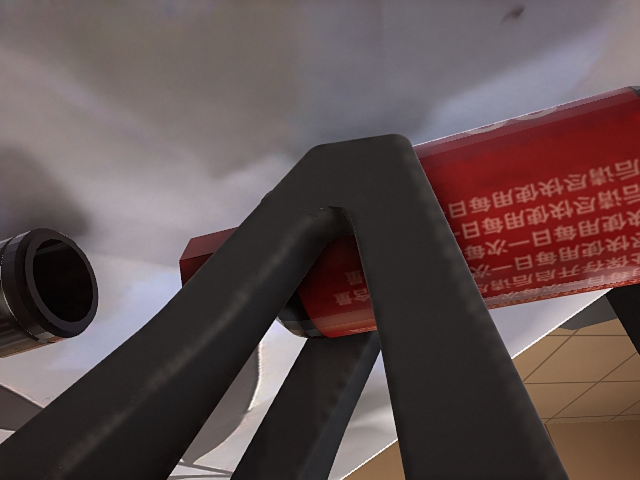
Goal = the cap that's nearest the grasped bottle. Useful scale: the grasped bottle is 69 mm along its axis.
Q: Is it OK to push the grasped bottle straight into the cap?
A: No. Swing the grasped bottle's back end 4 degrees toward the top of the picture and 8 degrees away from the viewer, pivoting on its leading end. Move the grasped bottle 8 mm toward the top of the picture. Then push it straight in.
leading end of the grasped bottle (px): (205, 282)
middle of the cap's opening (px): (64, 280)
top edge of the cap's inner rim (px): (50, 238)
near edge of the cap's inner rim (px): (35, 287)
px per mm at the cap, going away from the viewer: 3.7
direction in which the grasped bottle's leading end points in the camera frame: [-0.93, 0.22, 0.30]
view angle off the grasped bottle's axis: 60 degrees
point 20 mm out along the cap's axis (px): (167, 246)
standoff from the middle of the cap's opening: 24 mm
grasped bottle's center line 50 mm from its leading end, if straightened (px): (504, 189)
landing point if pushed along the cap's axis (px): (78, 321)
